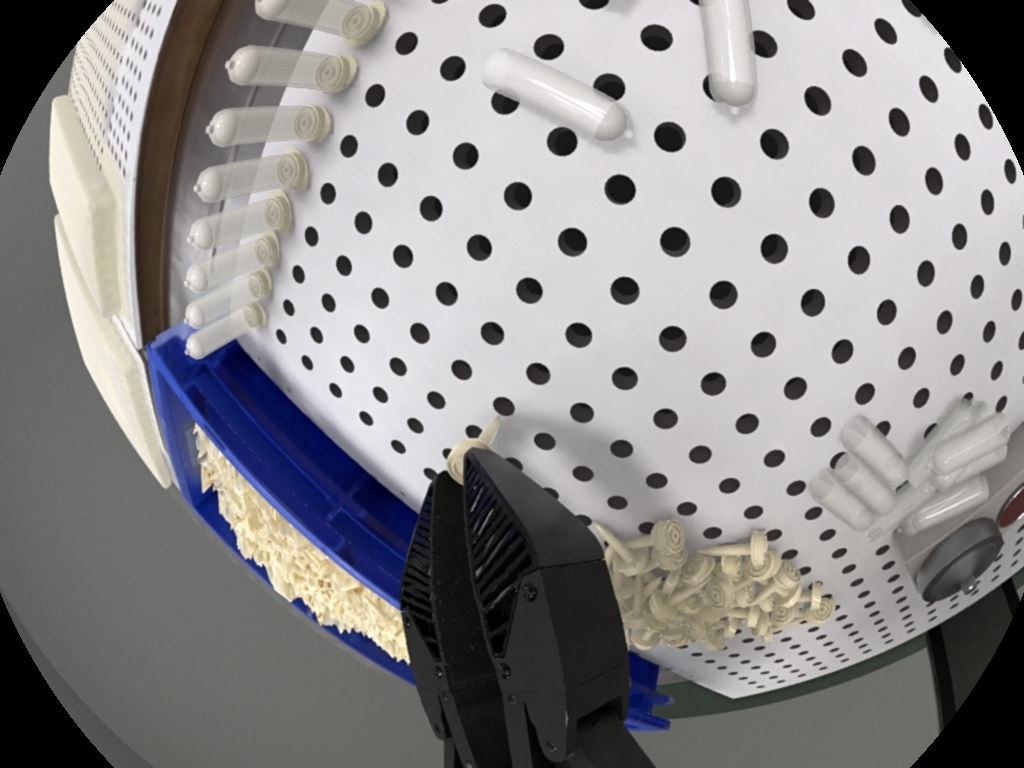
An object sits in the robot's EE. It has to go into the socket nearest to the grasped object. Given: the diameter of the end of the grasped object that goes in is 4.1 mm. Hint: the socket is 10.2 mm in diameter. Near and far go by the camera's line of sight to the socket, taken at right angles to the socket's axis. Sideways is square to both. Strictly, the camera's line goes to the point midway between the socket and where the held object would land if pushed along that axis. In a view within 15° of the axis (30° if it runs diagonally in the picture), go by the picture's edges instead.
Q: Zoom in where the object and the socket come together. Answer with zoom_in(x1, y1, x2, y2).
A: zoom_in(460, 360, 560, 460)
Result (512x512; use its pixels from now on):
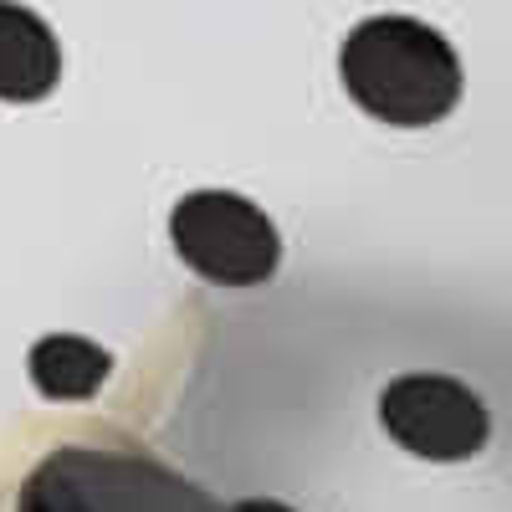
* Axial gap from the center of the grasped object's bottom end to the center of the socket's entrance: 2.8 mm
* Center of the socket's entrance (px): [224, 238]
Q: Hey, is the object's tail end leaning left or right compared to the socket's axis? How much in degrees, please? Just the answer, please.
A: Right, 1°
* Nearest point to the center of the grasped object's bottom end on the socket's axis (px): [213, 256]
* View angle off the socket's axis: 40°
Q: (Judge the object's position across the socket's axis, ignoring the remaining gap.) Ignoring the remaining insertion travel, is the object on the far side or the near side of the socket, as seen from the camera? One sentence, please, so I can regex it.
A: It is on the far side.
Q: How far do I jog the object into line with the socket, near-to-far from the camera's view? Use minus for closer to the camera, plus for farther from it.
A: -2.7 mm
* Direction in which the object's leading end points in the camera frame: [0.29, -0.47, 0.83]
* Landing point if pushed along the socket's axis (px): [216, 261]
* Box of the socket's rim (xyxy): [169, 187, 280, 287]
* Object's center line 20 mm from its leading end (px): [124, 417]
